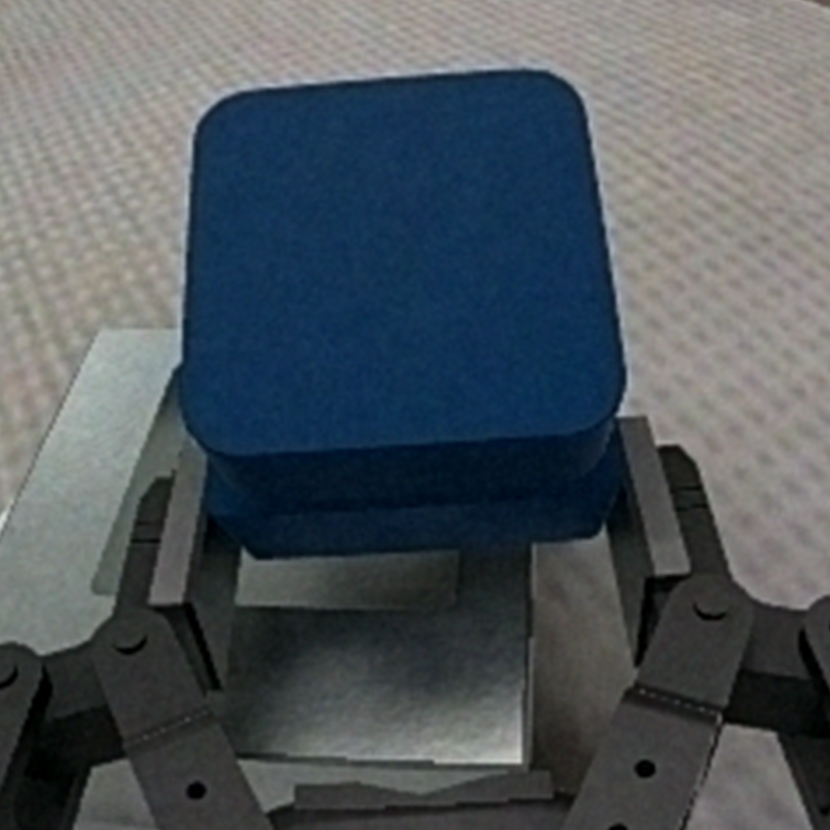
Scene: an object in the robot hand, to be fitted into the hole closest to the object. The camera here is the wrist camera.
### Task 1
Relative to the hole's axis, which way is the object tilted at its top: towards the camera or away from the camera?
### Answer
towards

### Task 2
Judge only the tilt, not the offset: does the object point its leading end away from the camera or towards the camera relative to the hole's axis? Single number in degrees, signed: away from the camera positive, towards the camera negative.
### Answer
+28

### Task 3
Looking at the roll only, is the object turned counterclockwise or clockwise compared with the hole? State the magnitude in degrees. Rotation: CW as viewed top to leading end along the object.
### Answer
counterclockwise, 6°

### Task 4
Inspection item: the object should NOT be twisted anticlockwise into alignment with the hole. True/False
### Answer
True

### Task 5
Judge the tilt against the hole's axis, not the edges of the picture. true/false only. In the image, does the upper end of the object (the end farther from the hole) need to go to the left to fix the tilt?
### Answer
false

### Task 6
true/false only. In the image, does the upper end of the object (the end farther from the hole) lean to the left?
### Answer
true

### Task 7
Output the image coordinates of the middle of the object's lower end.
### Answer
(414, 385)

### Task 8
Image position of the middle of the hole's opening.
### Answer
(294, 469)

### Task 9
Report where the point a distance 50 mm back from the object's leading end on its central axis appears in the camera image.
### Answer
(395, 258)

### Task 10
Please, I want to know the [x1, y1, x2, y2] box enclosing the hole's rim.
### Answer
[86, 358, 473, 610]

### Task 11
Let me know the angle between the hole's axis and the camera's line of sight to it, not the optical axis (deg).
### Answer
46°

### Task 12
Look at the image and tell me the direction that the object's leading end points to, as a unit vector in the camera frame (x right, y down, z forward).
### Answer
[0.06, 0.42, 0.91]

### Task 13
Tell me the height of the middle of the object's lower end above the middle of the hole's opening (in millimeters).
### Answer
18.3 mm

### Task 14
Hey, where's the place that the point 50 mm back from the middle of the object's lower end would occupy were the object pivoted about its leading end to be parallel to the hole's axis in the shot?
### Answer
(386, 147)

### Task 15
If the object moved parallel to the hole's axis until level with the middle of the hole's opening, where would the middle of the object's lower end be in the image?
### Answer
(422, 454)
